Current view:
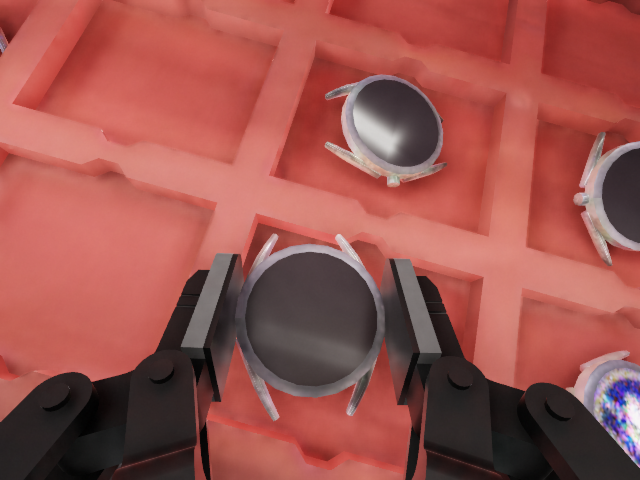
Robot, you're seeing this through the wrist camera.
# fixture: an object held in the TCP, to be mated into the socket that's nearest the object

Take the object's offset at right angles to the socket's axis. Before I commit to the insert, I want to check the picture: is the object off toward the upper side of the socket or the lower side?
It's off toward the upper side in the picture.

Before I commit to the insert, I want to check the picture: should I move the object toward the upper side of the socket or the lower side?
Move it toward the lower side in the picture.

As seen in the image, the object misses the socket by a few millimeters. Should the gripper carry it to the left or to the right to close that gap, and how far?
To the right, 14.4 mm
